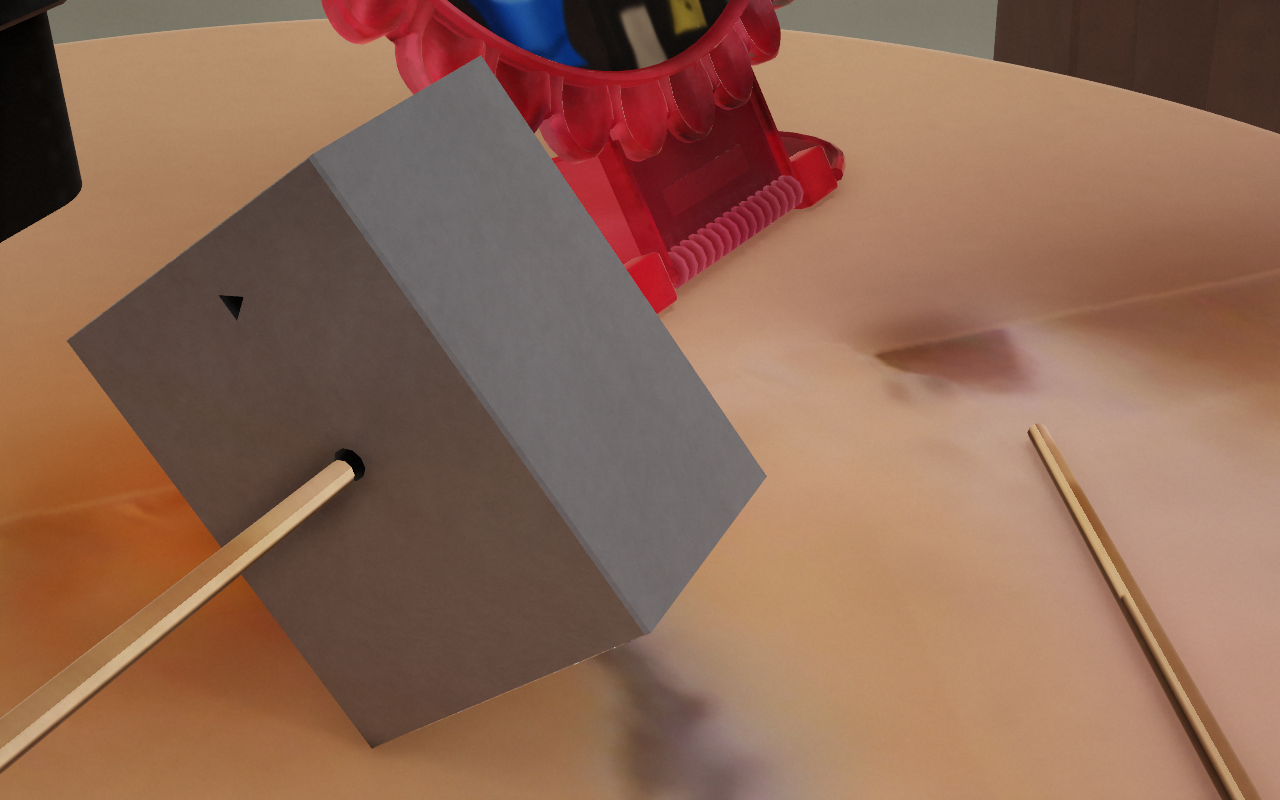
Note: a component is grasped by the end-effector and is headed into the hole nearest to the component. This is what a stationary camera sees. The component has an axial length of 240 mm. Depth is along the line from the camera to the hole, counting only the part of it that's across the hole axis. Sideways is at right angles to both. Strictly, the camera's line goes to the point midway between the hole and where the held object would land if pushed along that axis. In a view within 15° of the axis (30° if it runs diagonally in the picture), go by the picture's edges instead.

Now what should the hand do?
Tilt the component's back end 3° away from the camera, pivoting on its leading end. Then slide it straight in.
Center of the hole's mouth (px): (349, 464)
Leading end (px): (342, 472)
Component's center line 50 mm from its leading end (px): (110, 658)
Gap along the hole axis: 2 mm
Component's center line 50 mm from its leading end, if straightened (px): (107, 676)
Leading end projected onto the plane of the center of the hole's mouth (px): (349, 466)
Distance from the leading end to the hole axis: 0 mm
